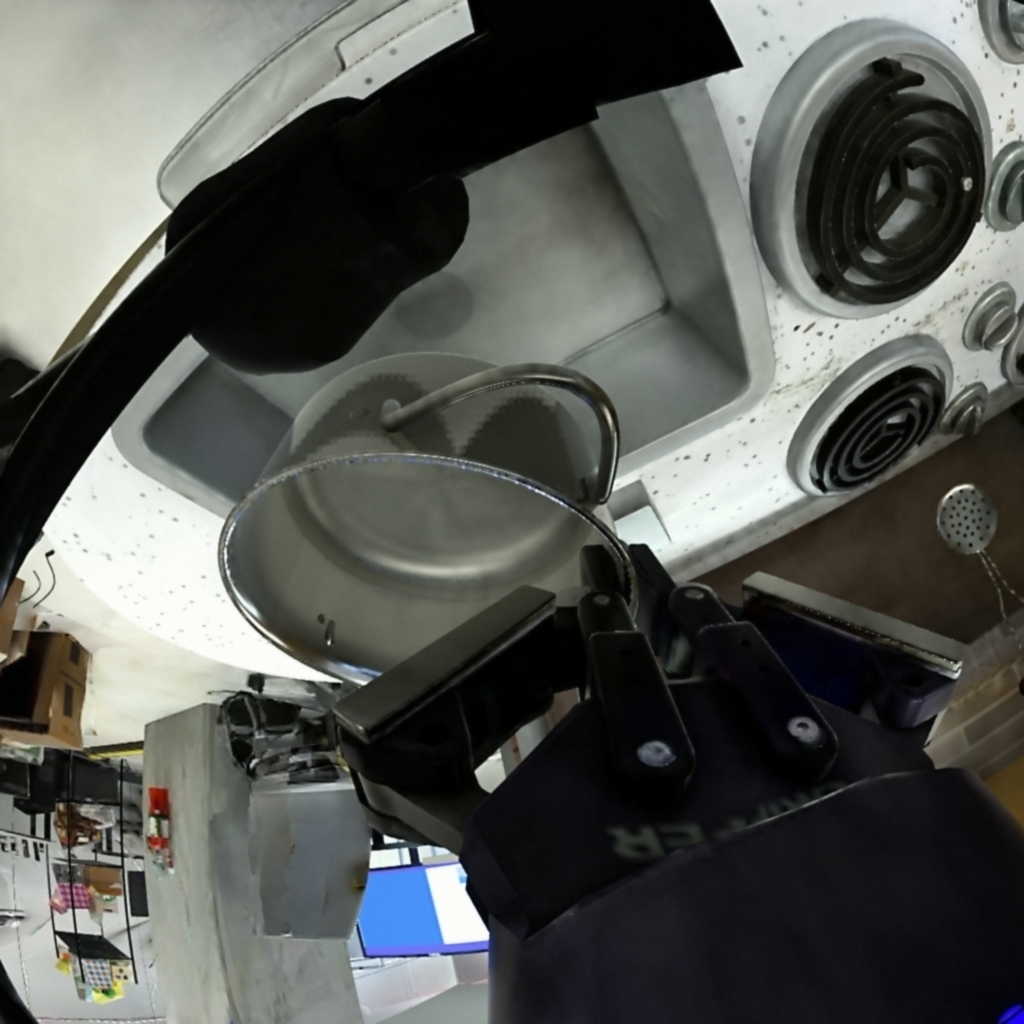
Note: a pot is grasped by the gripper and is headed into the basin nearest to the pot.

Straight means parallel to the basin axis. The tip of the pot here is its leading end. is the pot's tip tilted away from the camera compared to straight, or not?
yes

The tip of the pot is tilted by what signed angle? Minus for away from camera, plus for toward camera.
-8°

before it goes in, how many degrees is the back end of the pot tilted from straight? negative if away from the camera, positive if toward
+8°

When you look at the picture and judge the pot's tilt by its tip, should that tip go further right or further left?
The tip should go further left.

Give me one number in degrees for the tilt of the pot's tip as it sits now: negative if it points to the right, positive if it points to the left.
-11°

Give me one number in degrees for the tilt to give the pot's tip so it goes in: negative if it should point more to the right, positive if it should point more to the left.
+11°

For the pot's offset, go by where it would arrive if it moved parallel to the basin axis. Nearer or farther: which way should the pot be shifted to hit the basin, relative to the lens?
Nearer

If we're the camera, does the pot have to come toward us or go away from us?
toward us

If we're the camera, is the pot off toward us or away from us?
away from us

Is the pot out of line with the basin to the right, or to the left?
left

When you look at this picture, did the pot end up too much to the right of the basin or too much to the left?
left

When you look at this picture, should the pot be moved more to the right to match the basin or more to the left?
right
